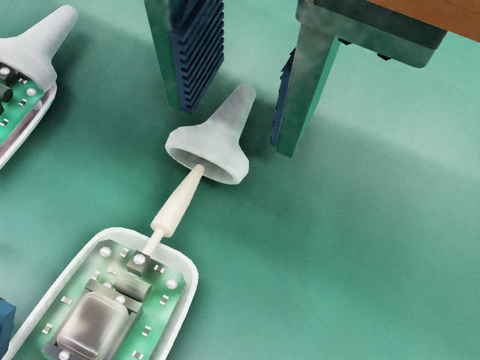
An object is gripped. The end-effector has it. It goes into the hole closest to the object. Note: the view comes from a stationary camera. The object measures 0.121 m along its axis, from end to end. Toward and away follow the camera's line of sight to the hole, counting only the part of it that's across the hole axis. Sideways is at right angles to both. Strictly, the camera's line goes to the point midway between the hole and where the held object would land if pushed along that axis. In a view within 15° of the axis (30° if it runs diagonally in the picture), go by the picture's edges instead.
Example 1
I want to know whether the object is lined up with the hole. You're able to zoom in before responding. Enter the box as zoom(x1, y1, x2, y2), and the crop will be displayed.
zoom(130, 140, 260, 270)
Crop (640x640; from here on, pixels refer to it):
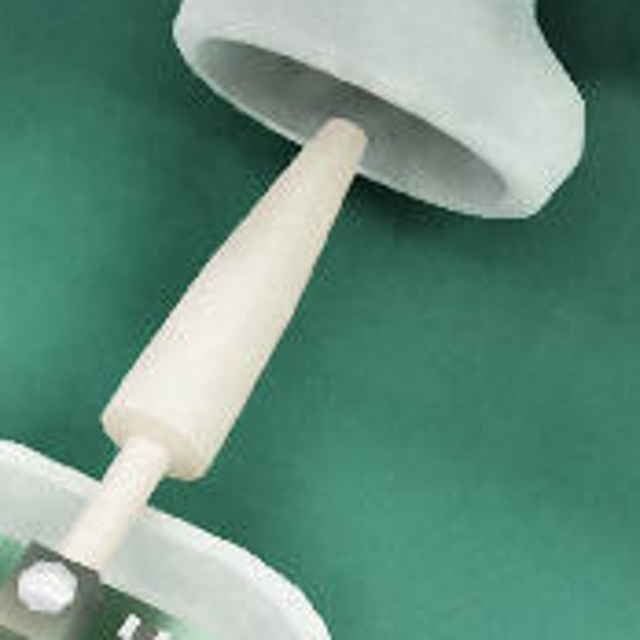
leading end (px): (347, 133)
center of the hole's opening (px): (351, 121)
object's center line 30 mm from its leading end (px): (105, 521)
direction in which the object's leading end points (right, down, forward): [0.41, -0.73, 0.55]
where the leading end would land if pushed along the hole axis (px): (357, 116)
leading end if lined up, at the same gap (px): (341, 138)
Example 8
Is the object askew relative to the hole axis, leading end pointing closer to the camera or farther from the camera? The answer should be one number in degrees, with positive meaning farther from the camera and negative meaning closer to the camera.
5
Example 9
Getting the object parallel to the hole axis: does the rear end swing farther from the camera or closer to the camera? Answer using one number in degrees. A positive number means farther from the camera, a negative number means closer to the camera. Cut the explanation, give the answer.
5
